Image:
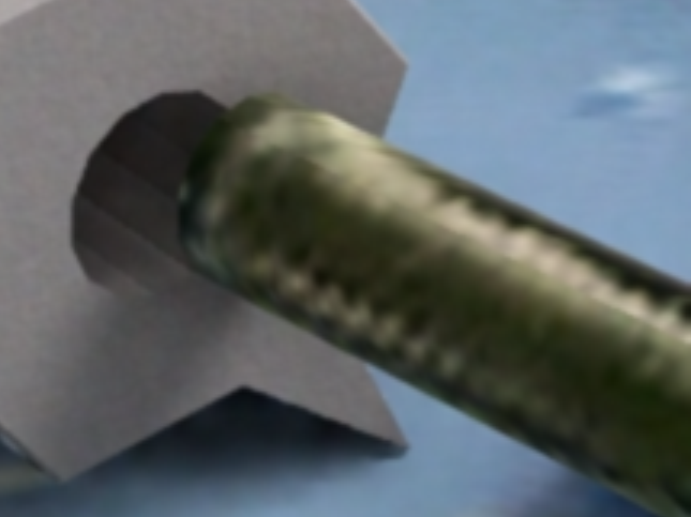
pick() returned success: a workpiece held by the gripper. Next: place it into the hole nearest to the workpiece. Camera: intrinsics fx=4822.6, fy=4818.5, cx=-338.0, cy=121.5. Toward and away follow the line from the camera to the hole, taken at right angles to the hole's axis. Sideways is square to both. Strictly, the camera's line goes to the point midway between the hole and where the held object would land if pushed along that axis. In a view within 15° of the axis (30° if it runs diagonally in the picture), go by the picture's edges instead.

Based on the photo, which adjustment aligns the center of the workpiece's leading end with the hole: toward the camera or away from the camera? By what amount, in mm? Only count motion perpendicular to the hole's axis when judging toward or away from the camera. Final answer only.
toward, 9.8 mm
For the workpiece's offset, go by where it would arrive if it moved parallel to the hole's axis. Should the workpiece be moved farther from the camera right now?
No
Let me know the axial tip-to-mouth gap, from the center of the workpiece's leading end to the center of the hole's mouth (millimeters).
2.5 mm
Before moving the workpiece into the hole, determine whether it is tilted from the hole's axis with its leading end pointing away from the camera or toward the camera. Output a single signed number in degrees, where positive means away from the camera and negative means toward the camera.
-3
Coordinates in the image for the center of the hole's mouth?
[158, 195]
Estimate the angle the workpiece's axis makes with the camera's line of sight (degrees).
50°
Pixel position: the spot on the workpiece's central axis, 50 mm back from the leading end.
[543, 334]
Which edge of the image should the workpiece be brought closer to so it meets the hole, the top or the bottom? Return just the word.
bottom
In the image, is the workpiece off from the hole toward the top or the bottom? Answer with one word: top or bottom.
top
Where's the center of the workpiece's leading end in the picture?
[246, 188]
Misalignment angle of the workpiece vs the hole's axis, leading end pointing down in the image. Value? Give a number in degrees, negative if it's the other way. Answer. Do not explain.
5
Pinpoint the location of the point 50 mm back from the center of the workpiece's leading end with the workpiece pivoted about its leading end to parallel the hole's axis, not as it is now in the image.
[509, 360]
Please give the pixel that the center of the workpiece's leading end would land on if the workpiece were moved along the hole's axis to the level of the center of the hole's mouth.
[234, 180]
